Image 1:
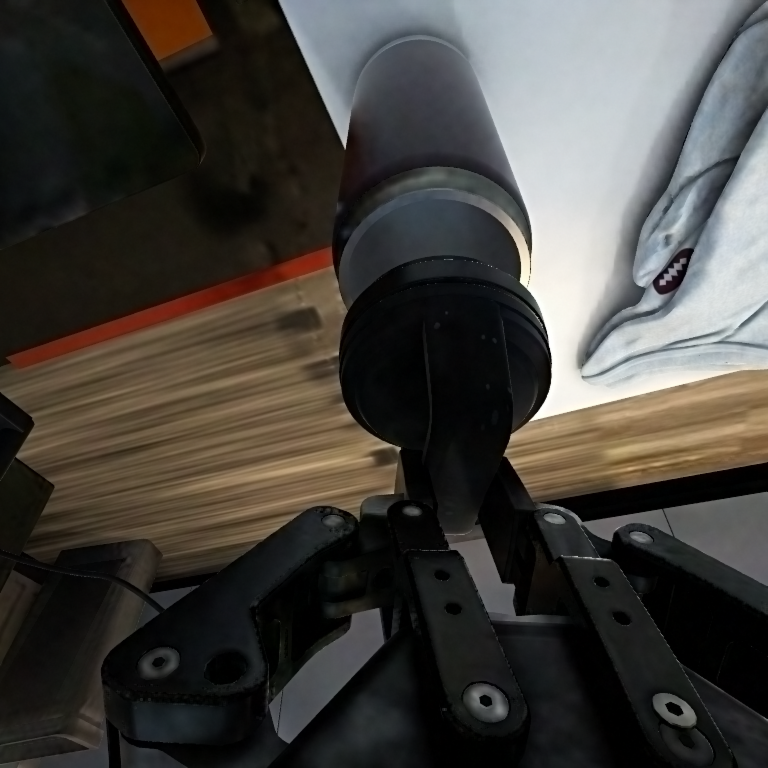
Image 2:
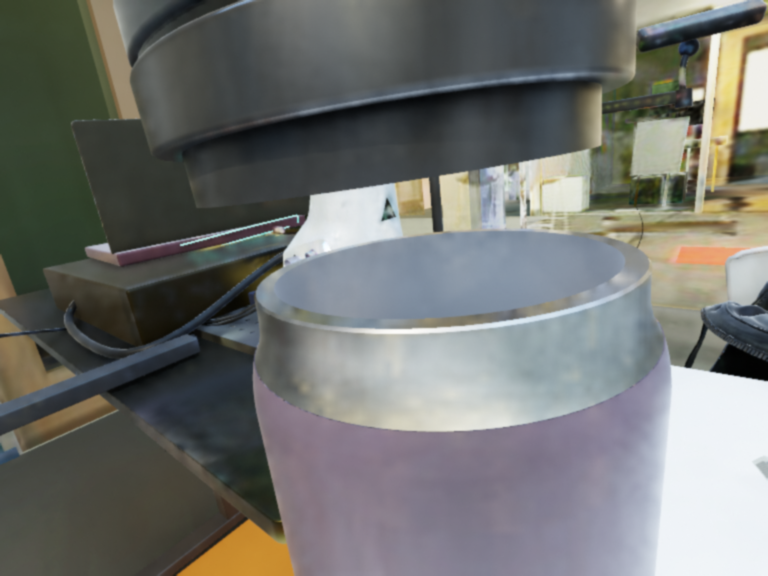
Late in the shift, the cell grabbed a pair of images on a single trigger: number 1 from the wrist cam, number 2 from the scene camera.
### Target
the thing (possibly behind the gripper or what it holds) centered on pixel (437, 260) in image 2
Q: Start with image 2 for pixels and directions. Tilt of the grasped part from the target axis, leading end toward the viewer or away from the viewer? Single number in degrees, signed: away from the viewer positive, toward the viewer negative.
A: 1
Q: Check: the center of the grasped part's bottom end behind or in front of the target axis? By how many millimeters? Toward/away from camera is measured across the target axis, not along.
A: In front, 7.4 mm
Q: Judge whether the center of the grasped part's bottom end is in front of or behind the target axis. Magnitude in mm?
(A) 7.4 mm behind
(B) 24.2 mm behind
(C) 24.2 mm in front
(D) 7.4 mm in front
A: D
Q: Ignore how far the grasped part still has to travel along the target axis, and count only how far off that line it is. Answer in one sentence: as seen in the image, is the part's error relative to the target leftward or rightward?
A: Its error is leftward.
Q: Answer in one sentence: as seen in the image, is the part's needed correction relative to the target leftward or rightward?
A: Its needed correction is rightward.
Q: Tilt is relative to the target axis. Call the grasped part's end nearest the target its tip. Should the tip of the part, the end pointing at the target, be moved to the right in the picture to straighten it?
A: No
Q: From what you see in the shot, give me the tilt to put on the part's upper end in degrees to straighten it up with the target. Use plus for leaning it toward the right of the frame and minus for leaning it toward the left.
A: 2°
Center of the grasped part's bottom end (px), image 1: [439, 330]
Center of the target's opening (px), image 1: [433, 281]
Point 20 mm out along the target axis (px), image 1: [436, 311]
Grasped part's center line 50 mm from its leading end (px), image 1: [448, 430]
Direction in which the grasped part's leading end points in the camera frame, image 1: [0.01, -0.73, 0.68]
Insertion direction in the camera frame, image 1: [0.01, -0.70, 0.71]
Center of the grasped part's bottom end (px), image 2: [392, 174]
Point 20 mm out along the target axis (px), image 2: [430, 164]
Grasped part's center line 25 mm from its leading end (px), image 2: [371, 24]
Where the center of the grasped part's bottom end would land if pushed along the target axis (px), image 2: [402, 271]
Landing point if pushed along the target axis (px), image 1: [436, 301]
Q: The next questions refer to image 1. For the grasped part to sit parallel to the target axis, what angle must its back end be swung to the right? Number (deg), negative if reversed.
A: 1
